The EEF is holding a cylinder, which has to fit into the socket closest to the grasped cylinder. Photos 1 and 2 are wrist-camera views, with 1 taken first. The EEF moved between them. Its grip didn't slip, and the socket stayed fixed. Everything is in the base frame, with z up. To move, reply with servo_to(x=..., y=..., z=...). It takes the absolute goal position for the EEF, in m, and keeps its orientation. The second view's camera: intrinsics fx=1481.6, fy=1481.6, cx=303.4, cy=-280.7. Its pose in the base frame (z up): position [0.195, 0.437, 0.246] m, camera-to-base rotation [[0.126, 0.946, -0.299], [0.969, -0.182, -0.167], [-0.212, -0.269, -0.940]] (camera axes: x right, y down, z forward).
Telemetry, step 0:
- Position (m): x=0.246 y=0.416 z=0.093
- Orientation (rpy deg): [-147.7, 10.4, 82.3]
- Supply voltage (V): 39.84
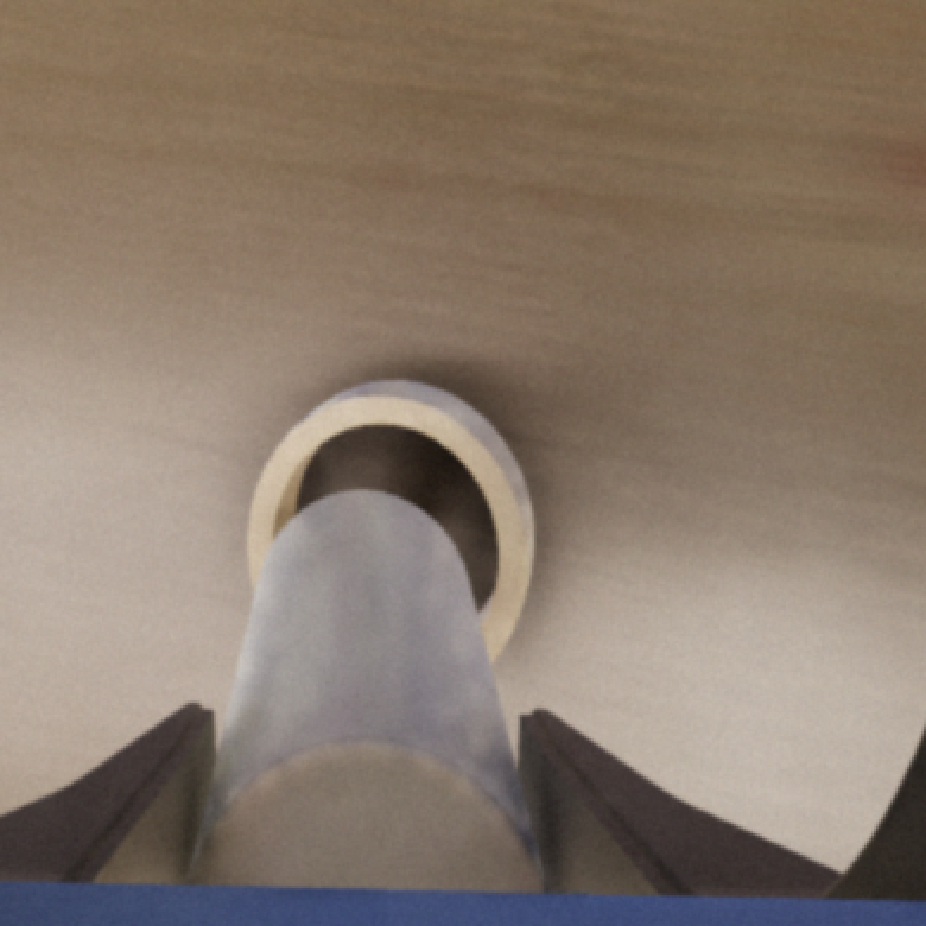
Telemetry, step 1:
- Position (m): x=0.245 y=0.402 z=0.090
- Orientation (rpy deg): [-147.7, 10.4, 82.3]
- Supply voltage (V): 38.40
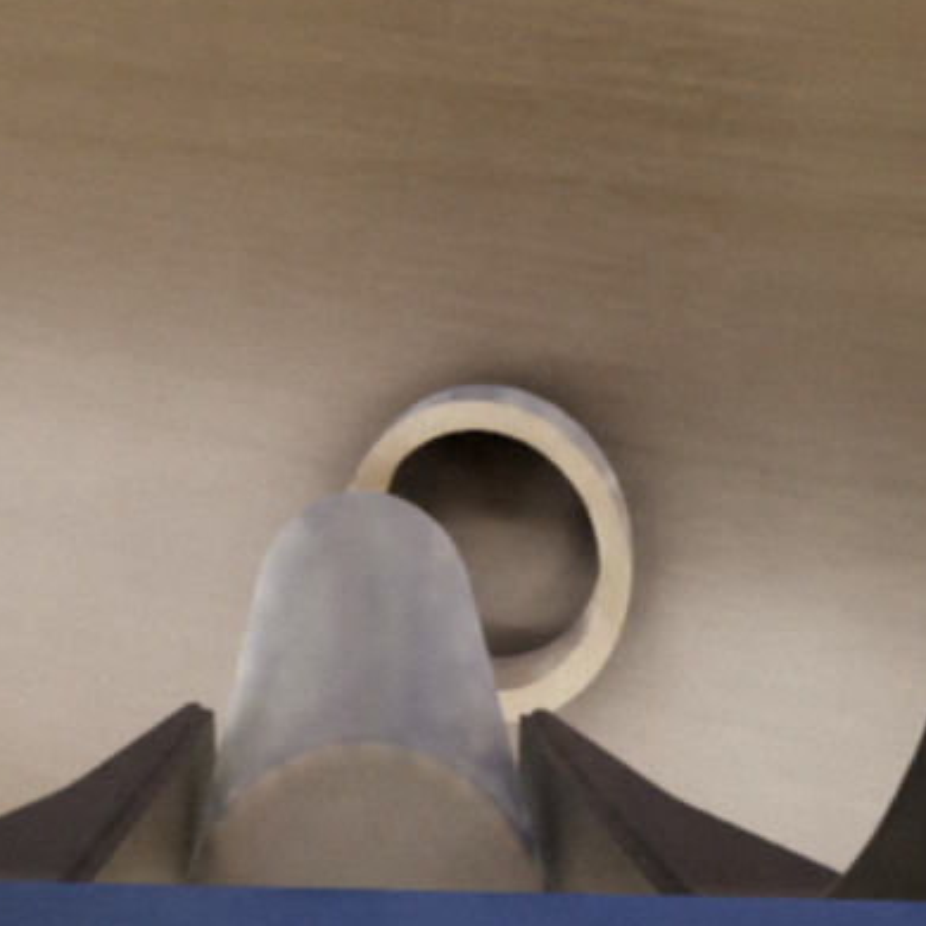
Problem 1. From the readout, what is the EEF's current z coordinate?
0.090 m
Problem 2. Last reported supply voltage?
38.40 V
